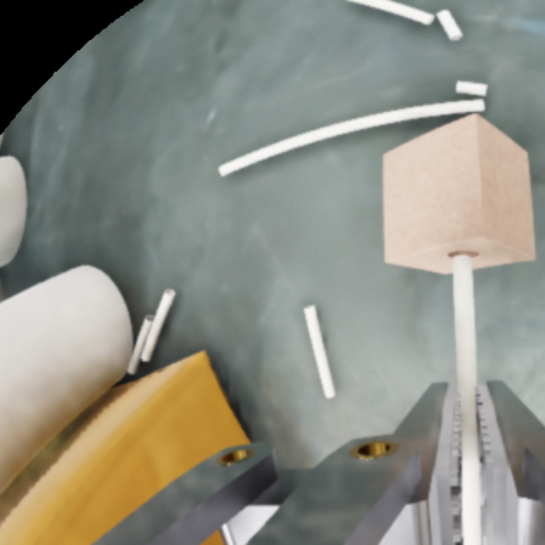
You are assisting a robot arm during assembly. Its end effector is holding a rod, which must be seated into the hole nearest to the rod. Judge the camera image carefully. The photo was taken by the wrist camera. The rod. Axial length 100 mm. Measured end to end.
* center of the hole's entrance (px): (463, 254)
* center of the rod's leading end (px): (461, 258)
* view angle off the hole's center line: 75°
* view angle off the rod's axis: 70°
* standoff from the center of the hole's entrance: 2.6 mm
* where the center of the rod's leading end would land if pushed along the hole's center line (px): (461, 249)
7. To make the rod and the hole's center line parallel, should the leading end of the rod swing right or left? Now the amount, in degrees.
0°
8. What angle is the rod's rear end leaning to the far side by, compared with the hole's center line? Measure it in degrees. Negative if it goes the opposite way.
-5
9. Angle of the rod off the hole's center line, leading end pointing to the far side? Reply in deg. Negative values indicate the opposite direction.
+5
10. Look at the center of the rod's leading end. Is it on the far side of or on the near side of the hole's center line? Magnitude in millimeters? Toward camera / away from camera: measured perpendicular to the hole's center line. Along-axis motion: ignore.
6.0 mm to the near side
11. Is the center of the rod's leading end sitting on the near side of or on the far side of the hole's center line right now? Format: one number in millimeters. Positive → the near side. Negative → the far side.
+6.0
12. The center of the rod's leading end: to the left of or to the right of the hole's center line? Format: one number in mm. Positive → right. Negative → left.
-0.5
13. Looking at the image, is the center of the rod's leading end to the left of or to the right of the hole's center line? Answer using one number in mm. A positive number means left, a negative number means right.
+0.5
